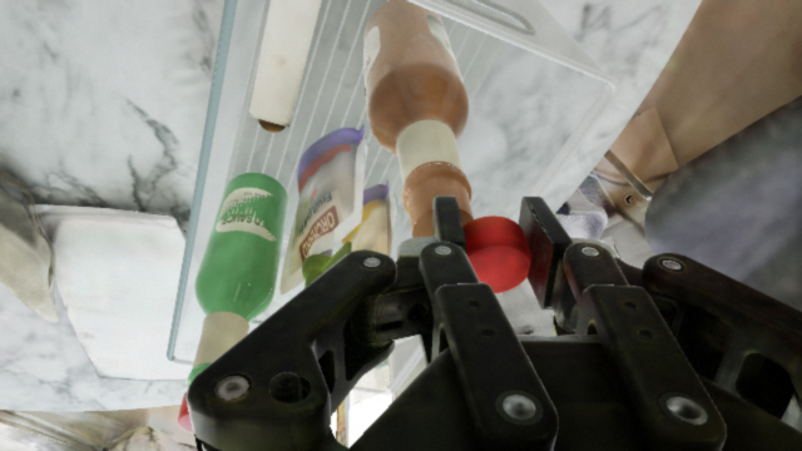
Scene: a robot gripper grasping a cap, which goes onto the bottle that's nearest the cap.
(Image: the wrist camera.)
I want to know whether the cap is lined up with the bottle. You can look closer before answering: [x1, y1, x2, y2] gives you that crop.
[360, 120, 590, 350]
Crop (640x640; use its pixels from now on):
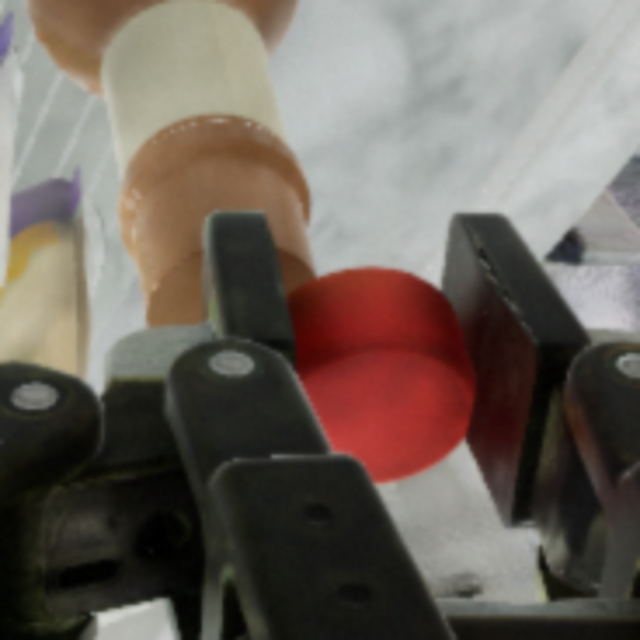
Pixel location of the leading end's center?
(356,343)
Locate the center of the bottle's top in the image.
(233,311)
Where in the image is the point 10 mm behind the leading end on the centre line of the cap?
(366,404)
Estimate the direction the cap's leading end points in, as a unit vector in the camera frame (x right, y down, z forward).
[0.01, -0.68, 0.73]
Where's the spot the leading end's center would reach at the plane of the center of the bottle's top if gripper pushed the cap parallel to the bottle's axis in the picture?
(344,297)
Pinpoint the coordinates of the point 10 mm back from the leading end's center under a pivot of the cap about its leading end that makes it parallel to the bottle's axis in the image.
(372,404)
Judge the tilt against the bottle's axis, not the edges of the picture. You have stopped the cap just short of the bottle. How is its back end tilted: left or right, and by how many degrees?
Left, 4°
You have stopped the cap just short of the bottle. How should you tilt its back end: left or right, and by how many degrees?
Right, 4°
